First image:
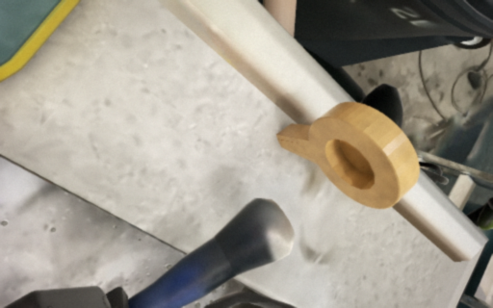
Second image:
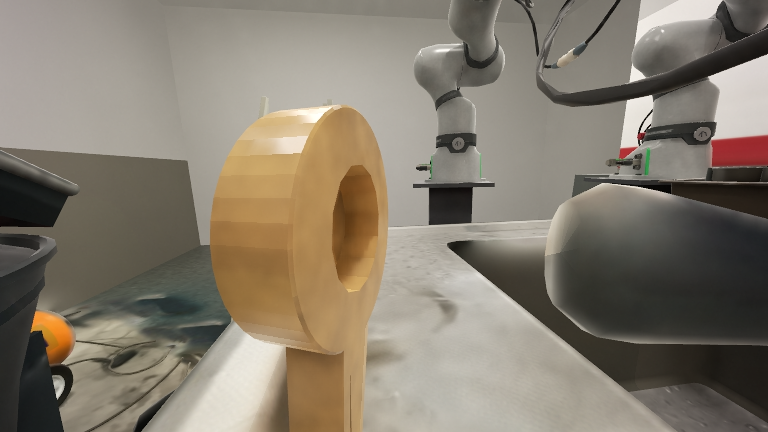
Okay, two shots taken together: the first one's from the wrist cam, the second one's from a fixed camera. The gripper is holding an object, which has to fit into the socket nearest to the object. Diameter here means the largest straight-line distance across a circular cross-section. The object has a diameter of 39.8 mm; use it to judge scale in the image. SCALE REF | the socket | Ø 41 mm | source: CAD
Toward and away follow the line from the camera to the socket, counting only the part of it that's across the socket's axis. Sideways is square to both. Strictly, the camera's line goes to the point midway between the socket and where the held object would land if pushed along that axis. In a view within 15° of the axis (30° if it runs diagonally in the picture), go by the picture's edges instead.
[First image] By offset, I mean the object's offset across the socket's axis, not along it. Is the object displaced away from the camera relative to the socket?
Yes

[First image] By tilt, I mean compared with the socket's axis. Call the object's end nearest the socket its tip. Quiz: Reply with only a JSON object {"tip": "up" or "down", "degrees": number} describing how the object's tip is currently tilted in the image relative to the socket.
{"tip": "down", "degrees": 7}

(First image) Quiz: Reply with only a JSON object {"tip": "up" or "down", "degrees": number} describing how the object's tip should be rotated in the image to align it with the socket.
{"tip": "up", "degrees": 7}
